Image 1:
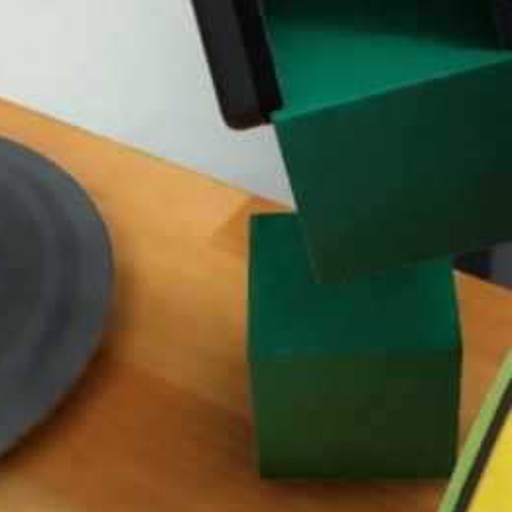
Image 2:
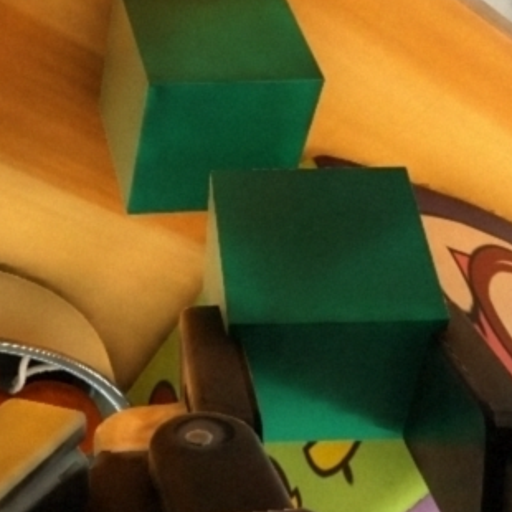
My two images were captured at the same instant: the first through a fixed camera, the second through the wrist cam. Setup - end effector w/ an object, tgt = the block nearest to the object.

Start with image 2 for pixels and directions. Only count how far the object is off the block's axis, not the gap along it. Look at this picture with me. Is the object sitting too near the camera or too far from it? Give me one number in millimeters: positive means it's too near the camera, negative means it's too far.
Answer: -5 mm
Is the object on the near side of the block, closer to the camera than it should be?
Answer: No
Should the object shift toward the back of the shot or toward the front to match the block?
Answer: Toward the front
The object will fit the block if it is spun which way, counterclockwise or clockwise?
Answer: clockwise
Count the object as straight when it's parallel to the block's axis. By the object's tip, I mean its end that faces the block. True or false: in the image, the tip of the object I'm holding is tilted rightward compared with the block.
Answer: True
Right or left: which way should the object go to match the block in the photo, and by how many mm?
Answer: Left, 7 mm
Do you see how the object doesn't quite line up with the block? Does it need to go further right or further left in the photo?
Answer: It needs to go further left.
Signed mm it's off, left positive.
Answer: -7 mm
